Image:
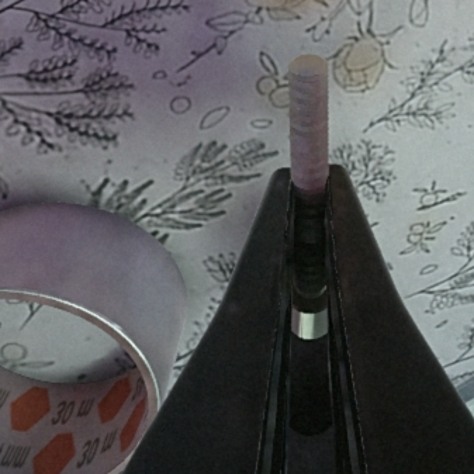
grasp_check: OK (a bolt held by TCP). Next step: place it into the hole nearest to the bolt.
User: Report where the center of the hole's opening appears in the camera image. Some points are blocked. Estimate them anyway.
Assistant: (311, 384)
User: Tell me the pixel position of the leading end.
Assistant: (311, 306)
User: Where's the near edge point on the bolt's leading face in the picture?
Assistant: (313, 341)
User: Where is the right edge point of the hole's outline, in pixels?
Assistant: (345, 379)
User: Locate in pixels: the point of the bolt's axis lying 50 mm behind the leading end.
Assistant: (309, 118)
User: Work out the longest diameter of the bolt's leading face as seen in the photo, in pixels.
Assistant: 65 px
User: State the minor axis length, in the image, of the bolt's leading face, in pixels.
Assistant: 56 px
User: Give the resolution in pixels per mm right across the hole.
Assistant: 4.4
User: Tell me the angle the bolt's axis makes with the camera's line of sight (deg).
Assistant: 34 deg
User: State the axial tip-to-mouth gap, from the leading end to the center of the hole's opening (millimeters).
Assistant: 14.5 mm
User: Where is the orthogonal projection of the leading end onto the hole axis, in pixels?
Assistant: (308, 335)
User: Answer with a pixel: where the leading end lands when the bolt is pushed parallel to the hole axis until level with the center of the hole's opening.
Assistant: (313, 353)
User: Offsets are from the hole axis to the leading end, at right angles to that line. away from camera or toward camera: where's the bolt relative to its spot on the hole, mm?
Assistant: away from camera, 5.4 mm
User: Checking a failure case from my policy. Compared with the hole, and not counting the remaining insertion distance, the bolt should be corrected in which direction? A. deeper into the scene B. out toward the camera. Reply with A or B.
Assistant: B
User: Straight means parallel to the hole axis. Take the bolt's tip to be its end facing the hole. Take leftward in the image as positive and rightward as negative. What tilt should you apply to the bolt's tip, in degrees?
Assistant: -2°
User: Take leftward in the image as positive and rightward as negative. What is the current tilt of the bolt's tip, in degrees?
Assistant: 2°
